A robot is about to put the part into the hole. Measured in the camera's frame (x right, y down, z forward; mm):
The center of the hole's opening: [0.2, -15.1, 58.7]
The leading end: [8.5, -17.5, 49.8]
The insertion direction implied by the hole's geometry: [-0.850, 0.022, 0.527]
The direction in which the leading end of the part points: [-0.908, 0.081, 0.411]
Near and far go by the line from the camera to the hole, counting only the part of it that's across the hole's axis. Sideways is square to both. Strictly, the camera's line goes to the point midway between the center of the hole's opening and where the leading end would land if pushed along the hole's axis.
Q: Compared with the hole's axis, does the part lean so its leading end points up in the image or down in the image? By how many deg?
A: down, 1°

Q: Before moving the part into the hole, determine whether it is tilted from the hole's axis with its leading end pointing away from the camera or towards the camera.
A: towards

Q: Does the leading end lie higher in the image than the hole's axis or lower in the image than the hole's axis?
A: higher

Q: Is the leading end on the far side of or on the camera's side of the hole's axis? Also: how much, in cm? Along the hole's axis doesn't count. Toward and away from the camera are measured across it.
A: camera's side, 0.24 cm
